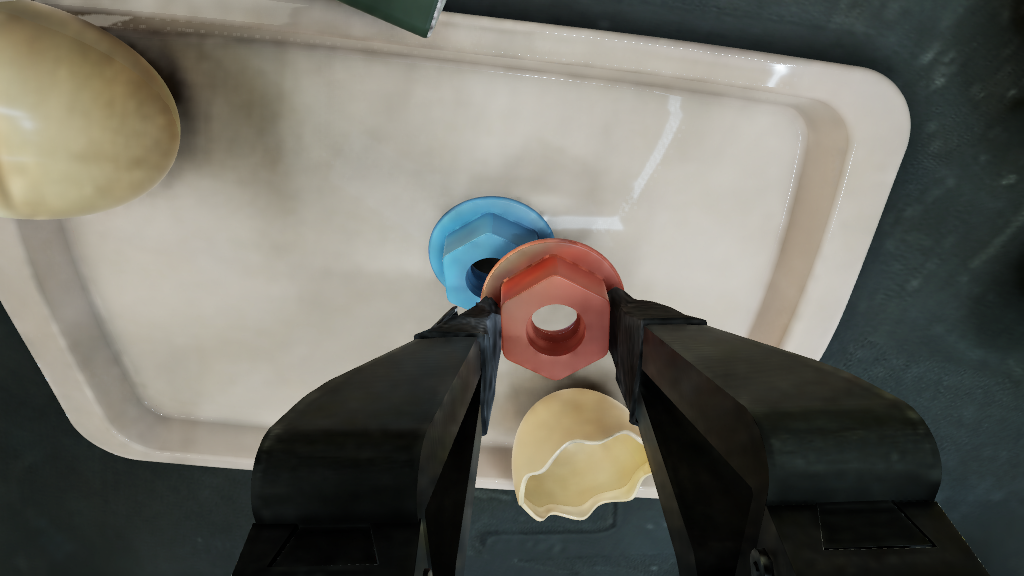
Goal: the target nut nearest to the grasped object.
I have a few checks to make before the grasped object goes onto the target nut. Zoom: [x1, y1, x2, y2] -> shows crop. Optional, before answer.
[420, 130, 780, 490]
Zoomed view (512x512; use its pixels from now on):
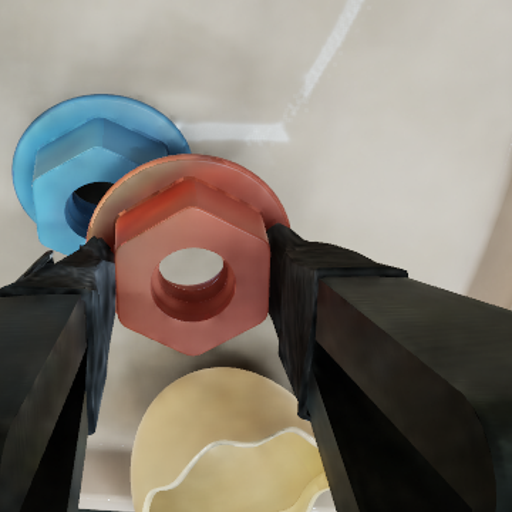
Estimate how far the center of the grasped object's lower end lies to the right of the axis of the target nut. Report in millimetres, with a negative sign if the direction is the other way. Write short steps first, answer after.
Leading end at [188, 247], target nut at [101, 213]
Gap along the axis ≈ 10.3 mm
Pushed straight on, it lands at [185, 211]
Its miss has a component of 84.3 px right
Scale that way ≈ 5.63 px/mm
Offset = 84.3 / 5.63 = 15.0 mm
So: 15.0
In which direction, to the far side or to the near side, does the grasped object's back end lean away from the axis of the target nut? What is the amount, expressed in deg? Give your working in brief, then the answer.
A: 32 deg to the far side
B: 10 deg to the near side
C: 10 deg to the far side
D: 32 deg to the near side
If it were straight, the grasped object would be seen about 37° from end-on
It's seen about 27° from end-on
Its back end leans 37 - 27 = 10° to the near side, so its leading end points to the far side
So: B
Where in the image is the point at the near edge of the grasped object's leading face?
[189, 151]
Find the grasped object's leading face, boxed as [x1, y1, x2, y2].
[86, 151, 291, 333]
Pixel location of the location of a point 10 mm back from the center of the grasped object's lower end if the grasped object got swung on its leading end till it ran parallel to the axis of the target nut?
[191, 285]
